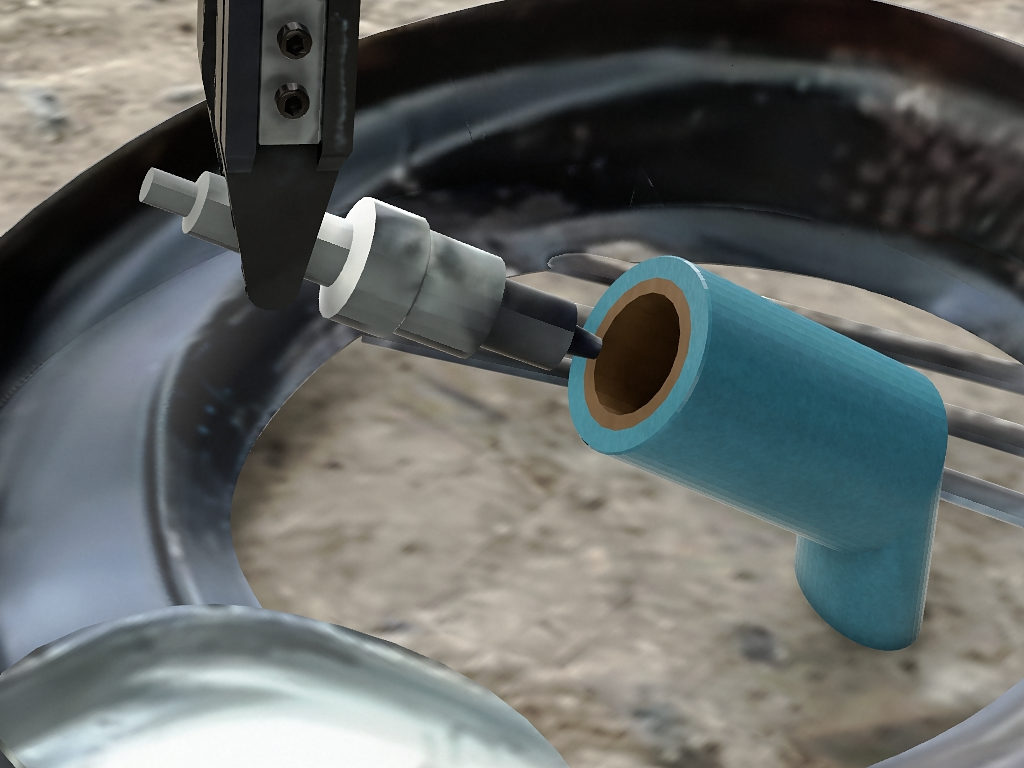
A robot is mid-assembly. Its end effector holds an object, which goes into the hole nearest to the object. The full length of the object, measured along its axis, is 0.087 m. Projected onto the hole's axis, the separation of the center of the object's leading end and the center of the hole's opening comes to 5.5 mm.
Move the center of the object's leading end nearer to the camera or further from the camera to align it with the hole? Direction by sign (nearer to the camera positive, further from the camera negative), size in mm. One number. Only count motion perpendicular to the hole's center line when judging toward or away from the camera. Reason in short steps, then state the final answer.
Leading end at (596, 349), hole at (636, 353)
Gap along the axis ≈ 5.5 mm
Pushed straight in, it lands at (620, 359)
Its miss has a component of 12.4 px further from the camera
Scale that way ≈ 3.32 px/mm
Offset = 12.4 / 3.32 = 3.7 mm
So: 3.7

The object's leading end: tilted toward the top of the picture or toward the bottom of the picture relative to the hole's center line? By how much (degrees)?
3° up

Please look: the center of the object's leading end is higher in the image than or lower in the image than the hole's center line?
lower

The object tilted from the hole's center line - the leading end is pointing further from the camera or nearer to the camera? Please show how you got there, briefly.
If it were straight, the object would be seen about 55° from end-on
It's seen about 65° from end-on
Its rear end leans 65 - 55 = 10° further from the camera, so its leading end points nearer to the camera
So: nearer

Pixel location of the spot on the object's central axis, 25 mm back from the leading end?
(473, 303)

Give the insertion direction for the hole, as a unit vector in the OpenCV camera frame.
[0.76, 0.32, 0.56]

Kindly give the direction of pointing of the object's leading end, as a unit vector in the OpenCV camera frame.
[0.86, 0.31, 0.40]

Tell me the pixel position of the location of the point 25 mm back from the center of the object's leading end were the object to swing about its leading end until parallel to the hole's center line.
(488, 300)

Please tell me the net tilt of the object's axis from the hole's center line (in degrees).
11
